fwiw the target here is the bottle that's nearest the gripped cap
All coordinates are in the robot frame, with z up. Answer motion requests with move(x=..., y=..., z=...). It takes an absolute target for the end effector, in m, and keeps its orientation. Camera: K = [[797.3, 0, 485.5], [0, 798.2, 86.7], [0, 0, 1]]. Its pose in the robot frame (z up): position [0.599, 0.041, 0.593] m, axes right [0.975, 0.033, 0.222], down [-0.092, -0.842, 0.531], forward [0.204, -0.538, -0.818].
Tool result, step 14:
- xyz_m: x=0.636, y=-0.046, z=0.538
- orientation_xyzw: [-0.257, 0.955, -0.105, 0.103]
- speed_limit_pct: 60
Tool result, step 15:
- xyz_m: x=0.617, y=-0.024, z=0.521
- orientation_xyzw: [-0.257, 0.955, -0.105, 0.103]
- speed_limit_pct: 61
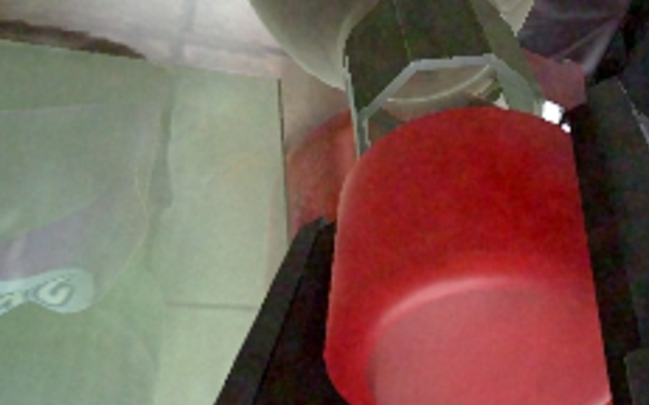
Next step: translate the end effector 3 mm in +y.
move(x=0.617, y=-0.021, z=0.521)
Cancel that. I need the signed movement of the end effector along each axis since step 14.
x=-0.019, y=0.022, z=-0.017
